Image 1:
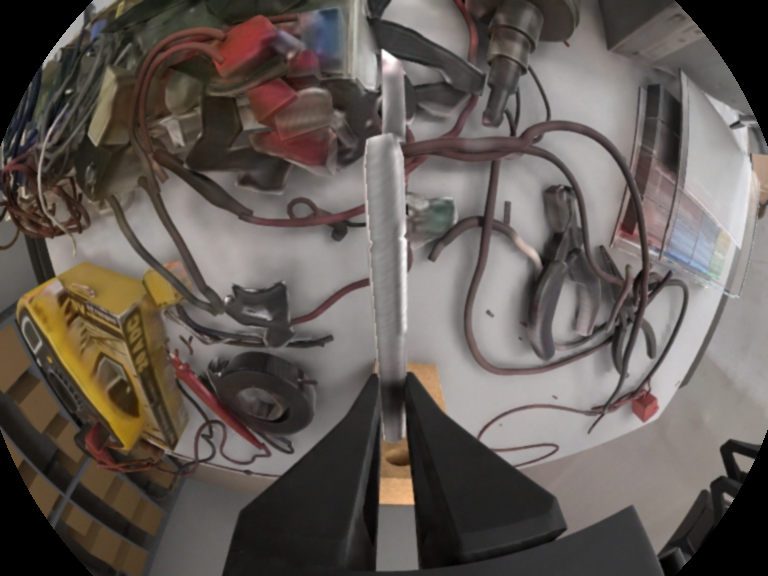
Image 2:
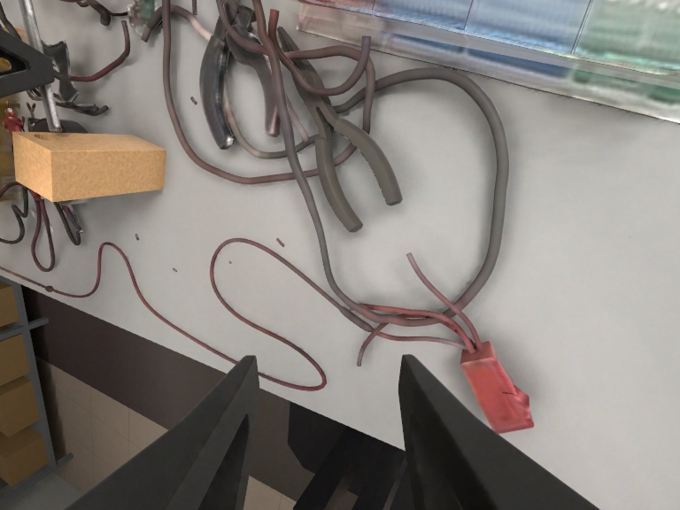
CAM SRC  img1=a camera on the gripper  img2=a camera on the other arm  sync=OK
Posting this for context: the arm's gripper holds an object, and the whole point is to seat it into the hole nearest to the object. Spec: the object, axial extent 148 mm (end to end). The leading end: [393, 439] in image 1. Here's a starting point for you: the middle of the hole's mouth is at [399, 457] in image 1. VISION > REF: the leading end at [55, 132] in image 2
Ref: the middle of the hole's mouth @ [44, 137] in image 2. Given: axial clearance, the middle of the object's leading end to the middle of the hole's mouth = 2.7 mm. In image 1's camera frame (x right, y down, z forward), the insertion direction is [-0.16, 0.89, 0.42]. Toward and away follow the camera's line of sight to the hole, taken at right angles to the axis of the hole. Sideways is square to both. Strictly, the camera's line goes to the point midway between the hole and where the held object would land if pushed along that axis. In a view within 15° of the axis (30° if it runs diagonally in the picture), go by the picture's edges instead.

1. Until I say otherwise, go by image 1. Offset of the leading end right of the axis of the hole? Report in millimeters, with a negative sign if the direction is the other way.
-5.9
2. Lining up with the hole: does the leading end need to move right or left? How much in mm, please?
Right, 5.9 mm
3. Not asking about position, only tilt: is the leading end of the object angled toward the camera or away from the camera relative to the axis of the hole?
Away
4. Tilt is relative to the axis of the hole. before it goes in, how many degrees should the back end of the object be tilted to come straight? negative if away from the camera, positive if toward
-8°
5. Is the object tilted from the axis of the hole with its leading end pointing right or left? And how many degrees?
Right, 9 deg
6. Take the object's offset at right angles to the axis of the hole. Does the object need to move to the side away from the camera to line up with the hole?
No
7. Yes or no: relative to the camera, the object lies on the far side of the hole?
Yes
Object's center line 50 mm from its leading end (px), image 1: [391, 372]
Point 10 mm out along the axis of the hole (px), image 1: [404, 446]
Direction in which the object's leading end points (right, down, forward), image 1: [0.04, 0.86, 0.51]
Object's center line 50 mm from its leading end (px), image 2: [36, 51]
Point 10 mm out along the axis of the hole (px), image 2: [43, 122]
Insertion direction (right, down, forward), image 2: [-0.26, 0.88, 0.39]
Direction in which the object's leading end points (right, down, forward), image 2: [-0.05, 0.92, 0.39]
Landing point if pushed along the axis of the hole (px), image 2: [56, 136]
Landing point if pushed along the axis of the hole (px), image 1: [392, 442]
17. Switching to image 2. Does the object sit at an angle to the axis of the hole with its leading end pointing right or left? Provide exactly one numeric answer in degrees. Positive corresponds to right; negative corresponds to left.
10
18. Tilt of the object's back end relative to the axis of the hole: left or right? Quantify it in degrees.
Left, 10 deg
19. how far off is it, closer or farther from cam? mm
farther, 7.1 mm
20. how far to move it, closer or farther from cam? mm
closer, 7.1 mm
